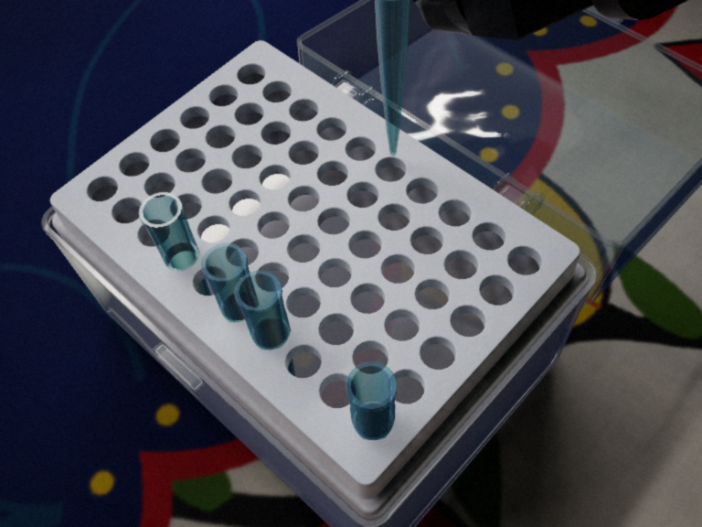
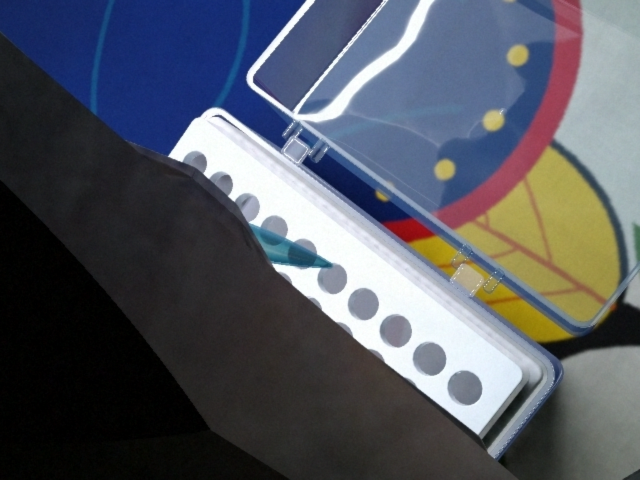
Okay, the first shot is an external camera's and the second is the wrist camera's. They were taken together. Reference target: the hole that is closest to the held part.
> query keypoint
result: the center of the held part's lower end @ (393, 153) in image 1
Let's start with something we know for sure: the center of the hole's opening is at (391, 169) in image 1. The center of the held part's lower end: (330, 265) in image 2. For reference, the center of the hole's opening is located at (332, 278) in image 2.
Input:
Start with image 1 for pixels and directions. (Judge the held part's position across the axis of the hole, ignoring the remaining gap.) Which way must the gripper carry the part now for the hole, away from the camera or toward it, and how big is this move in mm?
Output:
Toward the camera, 3.0 mm.
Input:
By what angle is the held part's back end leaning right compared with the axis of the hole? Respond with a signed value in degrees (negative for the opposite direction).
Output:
0
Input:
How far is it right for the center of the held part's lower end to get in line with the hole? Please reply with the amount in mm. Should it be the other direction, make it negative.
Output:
-0.6
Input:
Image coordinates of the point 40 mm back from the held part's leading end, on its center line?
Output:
(392, 33)
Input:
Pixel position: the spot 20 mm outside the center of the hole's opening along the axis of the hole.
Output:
(390, 115)
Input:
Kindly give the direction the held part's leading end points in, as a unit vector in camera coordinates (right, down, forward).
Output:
[0.05, 0.52, 0.85]
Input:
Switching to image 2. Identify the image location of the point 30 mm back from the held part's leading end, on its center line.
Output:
(280, 250)
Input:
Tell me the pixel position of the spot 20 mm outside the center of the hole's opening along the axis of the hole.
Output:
(300, 270)
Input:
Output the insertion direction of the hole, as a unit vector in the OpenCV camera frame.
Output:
[0.37, 0.14, 0.92]
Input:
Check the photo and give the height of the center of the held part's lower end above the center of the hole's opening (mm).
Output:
2.3 mm
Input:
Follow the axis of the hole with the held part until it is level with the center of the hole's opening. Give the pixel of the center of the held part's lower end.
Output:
(333, 266)
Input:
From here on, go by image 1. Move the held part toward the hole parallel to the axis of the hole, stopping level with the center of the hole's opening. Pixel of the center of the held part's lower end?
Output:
(393, 159)
